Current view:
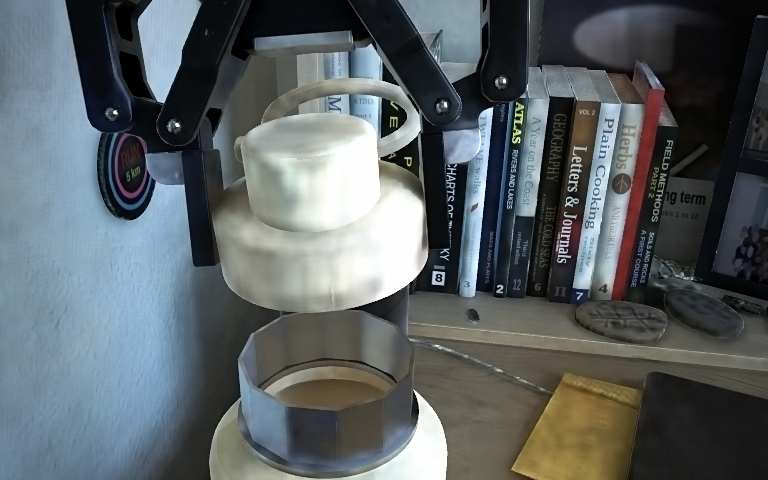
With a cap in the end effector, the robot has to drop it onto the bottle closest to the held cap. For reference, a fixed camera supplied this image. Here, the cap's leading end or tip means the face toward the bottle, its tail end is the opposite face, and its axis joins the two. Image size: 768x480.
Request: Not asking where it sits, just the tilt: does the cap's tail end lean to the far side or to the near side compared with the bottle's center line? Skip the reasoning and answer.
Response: near side
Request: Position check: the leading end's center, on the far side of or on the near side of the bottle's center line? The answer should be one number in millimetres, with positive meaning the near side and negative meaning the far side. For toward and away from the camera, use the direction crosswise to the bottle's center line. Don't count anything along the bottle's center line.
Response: -6
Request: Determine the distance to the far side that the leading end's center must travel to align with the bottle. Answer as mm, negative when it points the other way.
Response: -6
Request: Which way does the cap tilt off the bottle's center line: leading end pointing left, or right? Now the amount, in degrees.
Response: right, 5°
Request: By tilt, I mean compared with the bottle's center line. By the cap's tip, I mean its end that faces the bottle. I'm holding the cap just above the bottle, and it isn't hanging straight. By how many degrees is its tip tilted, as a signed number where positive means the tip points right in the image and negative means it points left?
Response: 5°
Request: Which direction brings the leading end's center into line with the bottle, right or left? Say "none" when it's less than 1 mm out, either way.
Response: none
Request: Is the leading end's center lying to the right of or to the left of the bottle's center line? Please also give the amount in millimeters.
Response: 0 mm
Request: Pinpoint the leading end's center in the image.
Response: (326, 257)
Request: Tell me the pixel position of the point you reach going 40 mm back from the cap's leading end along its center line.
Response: (313, 147)
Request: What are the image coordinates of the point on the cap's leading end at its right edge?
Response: (427, 247)
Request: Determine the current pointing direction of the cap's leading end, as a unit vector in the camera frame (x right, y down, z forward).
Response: [0.06, 0.88, 0.47]
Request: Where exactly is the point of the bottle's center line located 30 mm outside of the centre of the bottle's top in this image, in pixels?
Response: (327, 280)
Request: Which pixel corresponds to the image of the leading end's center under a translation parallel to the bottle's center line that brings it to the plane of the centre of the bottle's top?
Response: (328, 344)
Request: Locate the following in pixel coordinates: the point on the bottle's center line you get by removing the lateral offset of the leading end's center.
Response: (327, 264)
